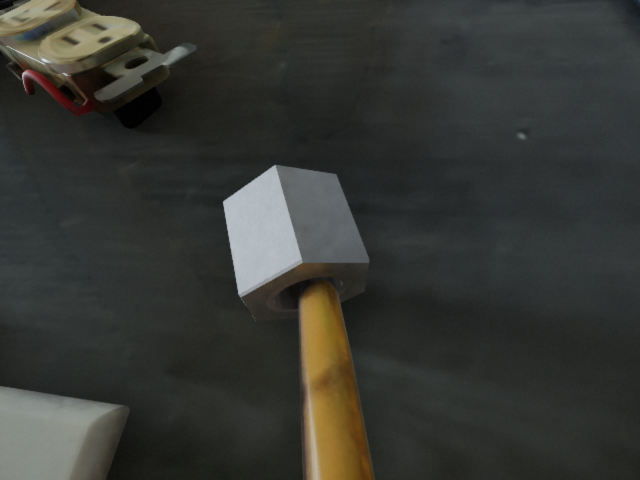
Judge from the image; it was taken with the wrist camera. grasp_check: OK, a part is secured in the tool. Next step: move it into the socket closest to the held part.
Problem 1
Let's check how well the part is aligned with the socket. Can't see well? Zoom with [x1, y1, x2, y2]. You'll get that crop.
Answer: [200, 180, 500, 480]
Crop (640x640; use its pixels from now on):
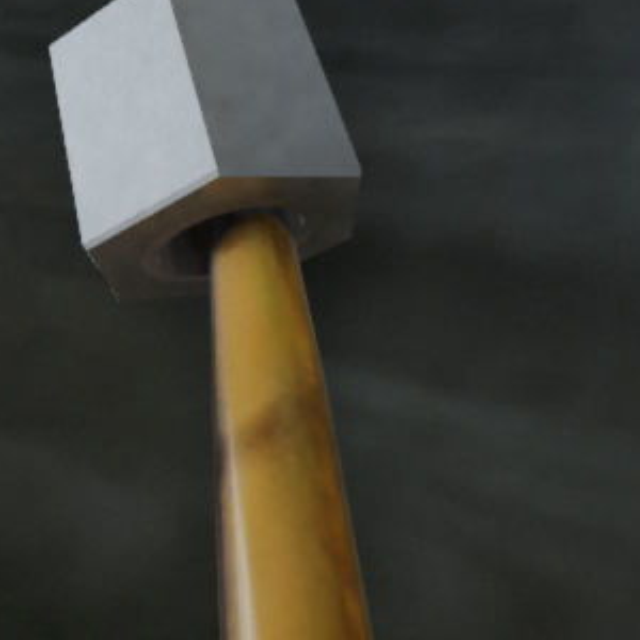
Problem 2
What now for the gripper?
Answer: Swing the part's rear end 8° right and 18° away from the camera, pivoting on its leading end. Shift the part 3.7 mm away from the camera. Then push it straight in.
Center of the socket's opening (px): (232, 243)
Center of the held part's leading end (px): (251, 235)
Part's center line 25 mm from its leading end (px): (283, 526)
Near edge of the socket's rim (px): (222, 213)
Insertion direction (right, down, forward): [-0.26, -0.83, 0.49]
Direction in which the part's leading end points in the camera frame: [-0.09, -0.66, 0.74]
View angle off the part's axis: 50°
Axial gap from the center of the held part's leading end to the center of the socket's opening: 1.3 mm
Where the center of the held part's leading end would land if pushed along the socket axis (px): (247, 223)
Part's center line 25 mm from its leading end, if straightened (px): (339, 539)
